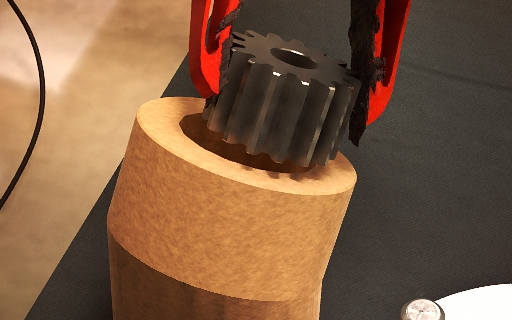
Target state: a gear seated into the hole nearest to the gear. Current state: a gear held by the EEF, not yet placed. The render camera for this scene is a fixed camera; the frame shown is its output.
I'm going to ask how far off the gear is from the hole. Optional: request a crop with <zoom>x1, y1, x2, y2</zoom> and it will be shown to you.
<zoom>140, 0, 420, 280</zoom>
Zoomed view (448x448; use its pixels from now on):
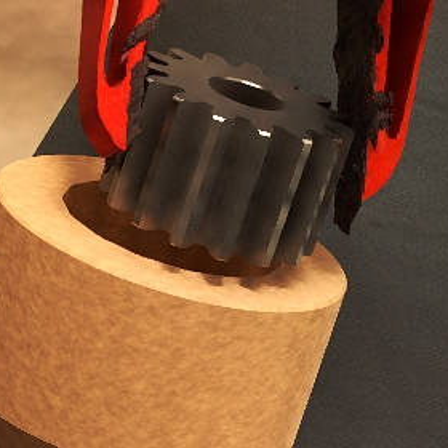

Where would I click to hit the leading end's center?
(205, 217)

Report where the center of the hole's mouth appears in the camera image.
(172, 227)

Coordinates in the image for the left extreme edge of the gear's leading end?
(99, 181)

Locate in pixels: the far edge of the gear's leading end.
(215, 183)

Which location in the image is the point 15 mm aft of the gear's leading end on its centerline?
(230, 145)

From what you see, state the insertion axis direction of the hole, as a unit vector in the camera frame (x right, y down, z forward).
[-0.29, 0.90, 0.32]

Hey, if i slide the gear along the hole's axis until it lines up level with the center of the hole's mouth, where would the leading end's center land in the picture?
(196, 246)

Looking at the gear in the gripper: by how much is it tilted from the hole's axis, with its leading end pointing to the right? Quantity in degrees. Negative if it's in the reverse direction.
-0.8

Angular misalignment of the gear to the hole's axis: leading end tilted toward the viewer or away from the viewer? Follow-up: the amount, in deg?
Away, 1.2°

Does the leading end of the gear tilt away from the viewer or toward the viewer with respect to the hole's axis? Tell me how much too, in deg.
Away, 1.2°

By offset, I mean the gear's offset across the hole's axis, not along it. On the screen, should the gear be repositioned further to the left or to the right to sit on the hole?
It should be repositioned further to the left.

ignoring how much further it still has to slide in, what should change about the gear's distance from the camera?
make it farther

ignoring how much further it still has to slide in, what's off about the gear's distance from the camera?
it's too close
